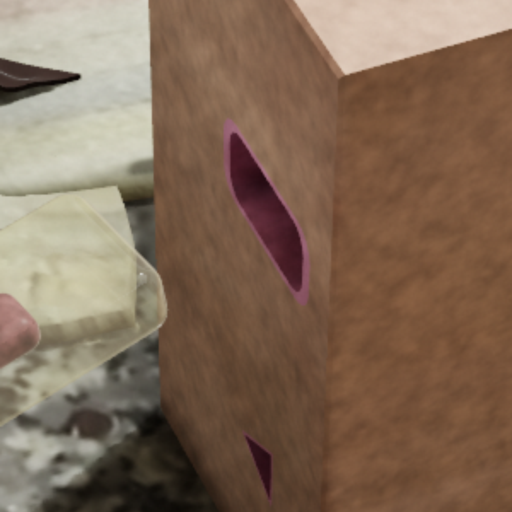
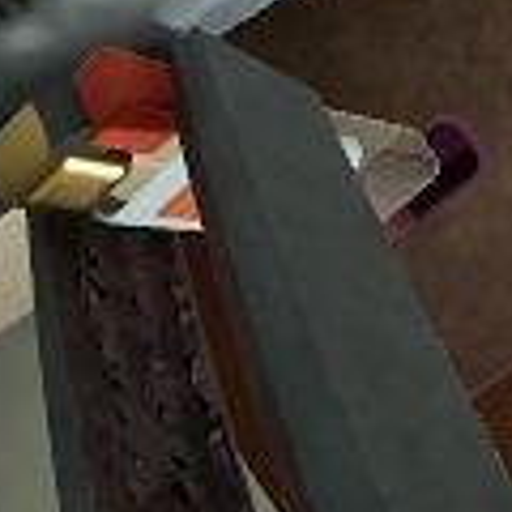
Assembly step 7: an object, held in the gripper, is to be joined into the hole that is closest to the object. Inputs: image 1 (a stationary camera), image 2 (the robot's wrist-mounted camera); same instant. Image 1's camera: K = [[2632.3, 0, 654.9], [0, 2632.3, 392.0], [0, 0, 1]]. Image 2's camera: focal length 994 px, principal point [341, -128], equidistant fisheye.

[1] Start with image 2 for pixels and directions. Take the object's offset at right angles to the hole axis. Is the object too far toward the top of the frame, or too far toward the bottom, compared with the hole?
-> Too far toward the bottom

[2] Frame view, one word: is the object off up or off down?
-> down

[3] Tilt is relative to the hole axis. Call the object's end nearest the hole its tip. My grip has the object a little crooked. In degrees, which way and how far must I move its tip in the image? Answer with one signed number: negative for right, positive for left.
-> 14°

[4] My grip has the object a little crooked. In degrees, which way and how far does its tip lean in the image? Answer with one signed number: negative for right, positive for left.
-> -14°

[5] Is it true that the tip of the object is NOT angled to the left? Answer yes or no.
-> yes
